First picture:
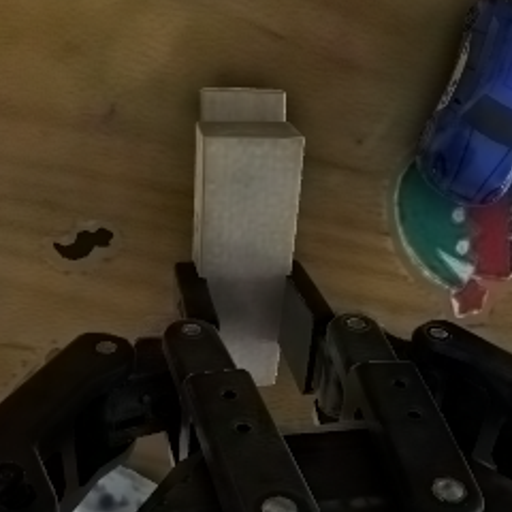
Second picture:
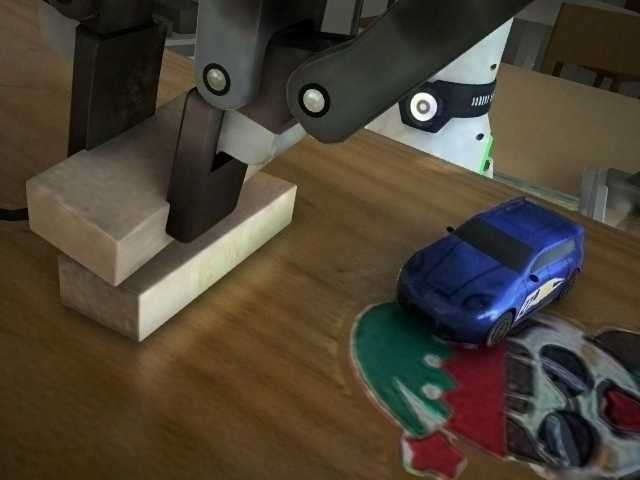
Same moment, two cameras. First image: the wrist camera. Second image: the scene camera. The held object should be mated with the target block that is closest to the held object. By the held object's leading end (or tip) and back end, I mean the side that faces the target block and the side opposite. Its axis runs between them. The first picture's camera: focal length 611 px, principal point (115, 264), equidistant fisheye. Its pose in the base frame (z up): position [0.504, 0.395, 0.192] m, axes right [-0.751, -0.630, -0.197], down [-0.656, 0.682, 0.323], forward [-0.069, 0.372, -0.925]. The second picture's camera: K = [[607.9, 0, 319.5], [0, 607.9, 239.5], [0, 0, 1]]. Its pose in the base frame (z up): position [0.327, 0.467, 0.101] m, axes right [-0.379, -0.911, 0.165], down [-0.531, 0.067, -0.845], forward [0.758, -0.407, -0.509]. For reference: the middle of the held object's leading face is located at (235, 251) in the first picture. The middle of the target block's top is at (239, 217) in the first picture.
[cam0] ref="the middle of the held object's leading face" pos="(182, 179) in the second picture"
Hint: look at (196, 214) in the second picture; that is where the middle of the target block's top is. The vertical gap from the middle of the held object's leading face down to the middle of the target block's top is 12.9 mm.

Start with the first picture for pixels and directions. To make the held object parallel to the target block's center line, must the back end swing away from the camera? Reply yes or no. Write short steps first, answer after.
Leading end at (235, 251)
10 mm back along its center line: (242, 268)
If it were straight, that would be at (235, 262)
The difference has a component of 6.1 px away from the camera
At about 3.55 px/mm, that's 6.1 / 3.55 = 1.7 mm
Its back end leans asin(1.7 / 10) = 10° that way, so its leading end points towards the camera
=> no

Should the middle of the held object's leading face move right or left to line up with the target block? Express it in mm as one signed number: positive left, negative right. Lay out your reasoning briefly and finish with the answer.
Leading end at (235, 251), target block at (239, 217)
Gap along the axis ≈ 12.9 mm
Pushed straight on, it lands at (236, 238)
Its miss has a component of 3.1 px left
Scale that way ≈ 3.32 px/mm
Offset = 3.1 / 3.32 = 0.9 mm
=> -0.9

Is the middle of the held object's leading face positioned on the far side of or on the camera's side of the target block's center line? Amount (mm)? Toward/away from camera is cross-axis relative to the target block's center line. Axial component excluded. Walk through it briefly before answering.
The first picture: leading end at (235, 251), target block at (239, 217)
The second picture: leading end at (182, 179), target block at (196, 214)
Let g be the gap along the axis, d the offset away from the first picture's camera, and s the offset to the right in the first picture
s ≈ -0.9 mm
In the first picture it looks 9.3 mm out along the axis: 0.25 g + 0.97 d + 0.01 s = 9.3
In the second picture it looks 8.8 mm out along the axis: 0.87 g - 0.42 d - 0.27 s = 8.8
Solving: g = 12.9 mm, d = 6.3 mm
=> far side, 6.3 mm

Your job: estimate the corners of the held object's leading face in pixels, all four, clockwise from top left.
(195, 120), (289, 120), (265, 356), (188, 360)

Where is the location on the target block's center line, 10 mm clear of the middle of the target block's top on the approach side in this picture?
(239, 226)

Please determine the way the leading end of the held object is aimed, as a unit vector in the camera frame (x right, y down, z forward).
[-0.01, -0.48, 0.88]

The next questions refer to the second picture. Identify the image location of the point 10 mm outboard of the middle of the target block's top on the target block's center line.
(198, 182)

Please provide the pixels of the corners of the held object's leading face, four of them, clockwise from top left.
(28, 229), (228, 103), (295, 142), (115, 288)

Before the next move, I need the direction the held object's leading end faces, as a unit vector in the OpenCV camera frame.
[-0.26, 0.68, 0.69]

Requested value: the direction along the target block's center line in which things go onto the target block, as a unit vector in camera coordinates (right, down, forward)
[-0.17, 0.84, 0.51]

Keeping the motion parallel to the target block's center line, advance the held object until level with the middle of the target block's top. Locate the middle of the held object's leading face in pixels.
(179, 221)
